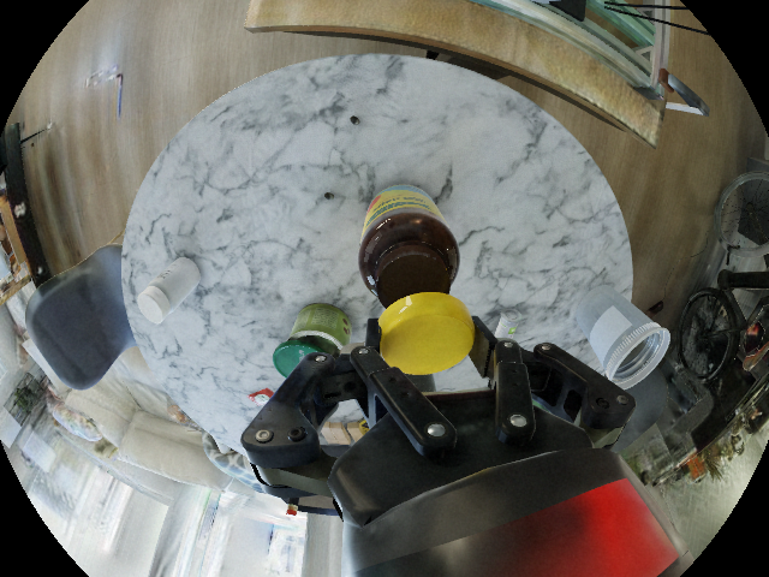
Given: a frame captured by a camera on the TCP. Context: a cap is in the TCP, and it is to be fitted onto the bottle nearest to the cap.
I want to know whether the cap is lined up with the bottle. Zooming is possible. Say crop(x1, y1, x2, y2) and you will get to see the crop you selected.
crop(330, 230, 540, 440)
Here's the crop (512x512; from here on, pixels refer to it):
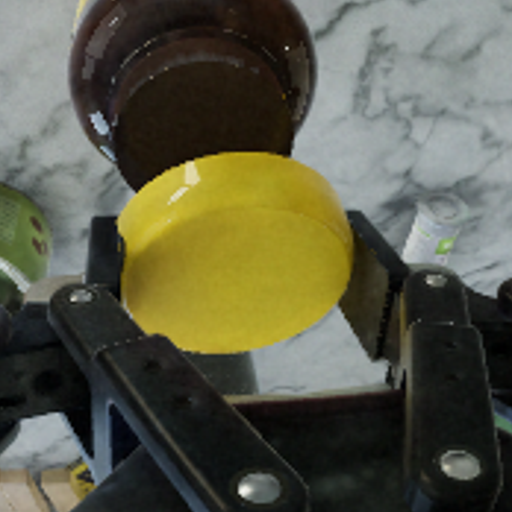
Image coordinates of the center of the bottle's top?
(204, 144)
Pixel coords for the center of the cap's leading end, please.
(229, 241)
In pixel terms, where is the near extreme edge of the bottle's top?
(189, 61)
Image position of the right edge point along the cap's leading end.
(344, 220)
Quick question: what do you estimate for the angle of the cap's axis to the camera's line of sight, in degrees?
48°
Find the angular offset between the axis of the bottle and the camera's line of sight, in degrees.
32°
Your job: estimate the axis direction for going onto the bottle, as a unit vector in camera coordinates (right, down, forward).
[0.00, -0.52, 0.85]
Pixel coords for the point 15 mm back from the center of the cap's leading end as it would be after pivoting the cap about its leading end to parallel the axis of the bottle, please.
(236, 284)
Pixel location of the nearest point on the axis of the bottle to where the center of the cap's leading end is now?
(215, 212)
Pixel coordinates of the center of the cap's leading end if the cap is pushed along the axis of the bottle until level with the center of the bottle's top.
(217, 171)
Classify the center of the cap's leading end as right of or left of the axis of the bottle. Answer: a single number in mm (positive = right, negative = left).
2.3
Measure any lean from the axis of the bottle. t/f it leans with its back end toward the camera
false
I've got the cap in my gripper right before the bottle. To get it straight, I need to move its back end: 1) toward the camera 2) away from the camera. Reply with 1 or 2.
1
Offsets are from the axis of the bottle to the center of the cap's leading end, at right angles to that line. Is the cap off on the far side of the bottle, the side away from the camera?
Yes
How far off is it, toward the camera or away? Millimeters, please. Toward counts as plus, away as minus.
-9.5 mm
